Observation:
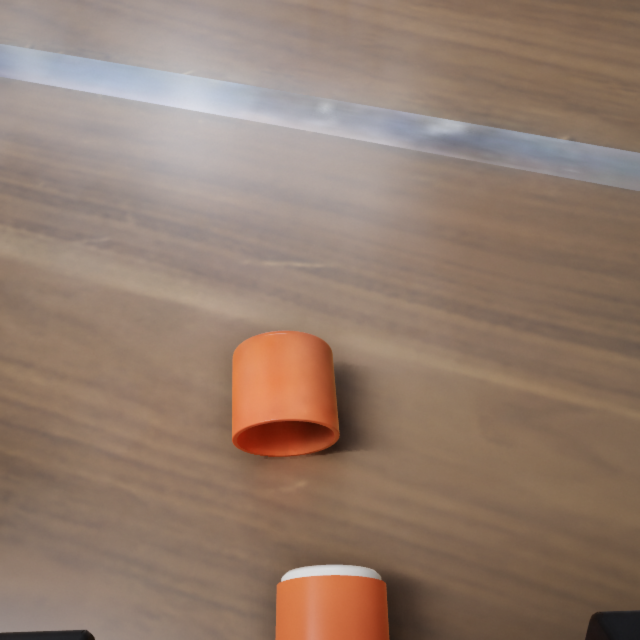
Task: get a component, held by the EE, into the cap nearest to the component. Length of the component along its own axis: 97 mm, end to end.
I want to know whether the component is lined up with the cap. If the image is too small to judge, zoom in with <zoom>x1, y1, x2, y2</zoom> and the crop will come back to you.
<zoom>130, 260, 510, 640</zoom>
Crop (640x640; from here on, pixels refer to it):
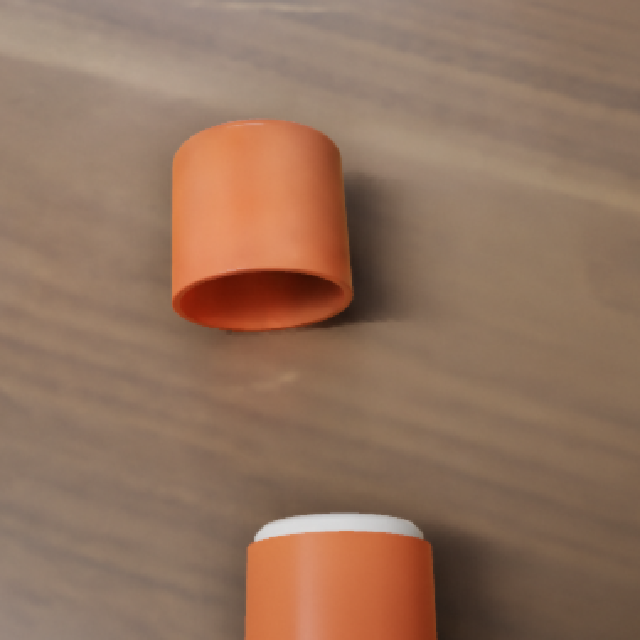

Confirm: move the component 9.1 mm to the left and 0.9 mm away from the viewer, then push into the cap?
Not yet. Swing the component's tail end 3 degrees to the right, pivoting on its leading end. Then make that move, and guide it straight in.

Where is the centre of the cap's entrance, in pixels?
(262,302)

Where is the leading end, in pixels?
(338,529)

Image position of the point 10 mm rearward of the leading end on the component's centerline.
(340,609)

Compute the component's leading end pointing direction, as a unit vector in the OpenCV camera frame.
[-0.01, -0.85, 0.52]

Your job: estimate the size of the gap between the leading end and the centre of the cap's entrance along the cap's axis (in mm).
33.2 mm

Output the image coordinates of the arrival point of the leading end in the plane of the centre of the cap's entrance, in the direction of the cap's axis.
(323,296)

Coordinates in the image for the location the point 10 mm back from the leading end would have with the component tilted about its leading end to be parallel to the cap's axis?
(344,609)
